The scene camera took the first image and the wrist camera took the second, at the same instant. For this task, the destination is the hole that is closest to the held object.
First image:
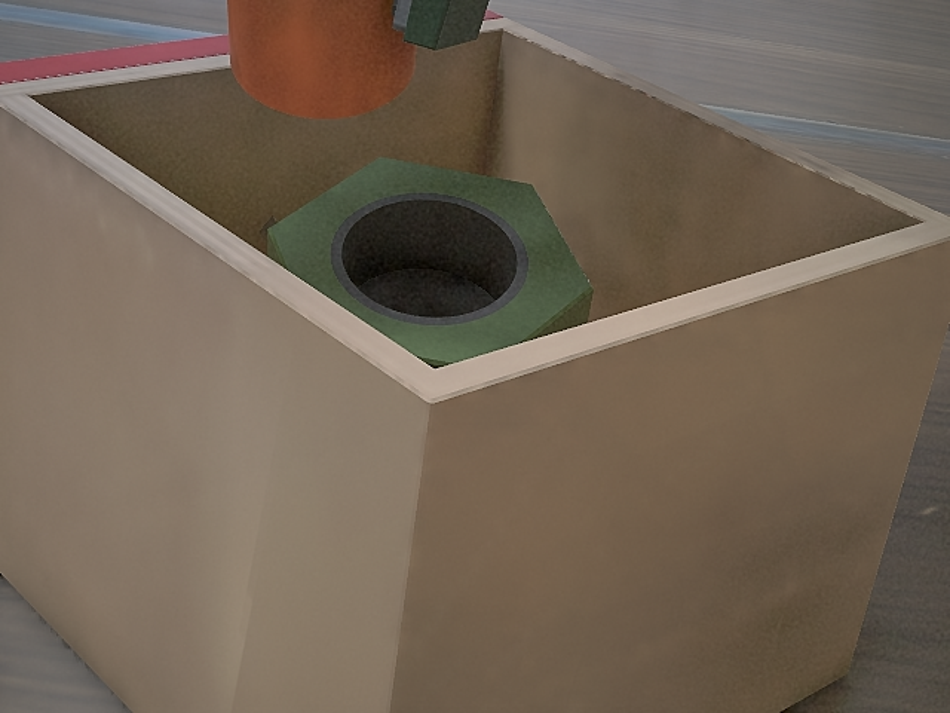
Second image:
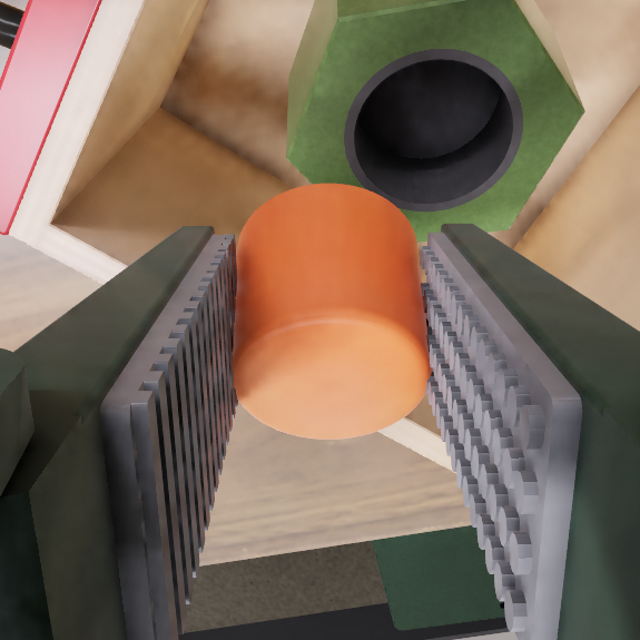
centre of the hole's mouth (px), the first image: (429, 256)
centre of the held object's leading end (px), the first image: (323, 58)
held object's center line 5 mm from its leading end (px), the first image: (323, 31)
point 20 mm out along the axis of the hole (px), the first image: (438, 157)
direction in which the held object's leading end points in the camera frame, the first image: [-0.07, 0.65, 0.75]
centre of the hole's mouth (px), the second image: (433, 136)
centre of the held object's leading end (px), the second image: (327, 256)
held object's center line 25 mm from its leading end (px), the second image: (331, 384)
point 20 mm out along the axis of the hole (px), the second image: (444, 204)
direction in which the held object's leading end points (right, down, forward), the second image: [-0.03, -0.81, 0.58]
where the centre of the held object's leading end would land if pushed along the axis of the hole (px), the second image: (325, 139)
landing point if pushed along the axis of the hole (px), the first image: (318, 224)
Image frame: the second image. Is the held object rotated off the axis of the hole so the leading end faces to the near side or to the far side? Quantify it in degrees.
near side, 4°
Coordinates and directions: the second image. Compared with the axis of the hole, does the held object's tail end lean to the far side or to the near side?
far side
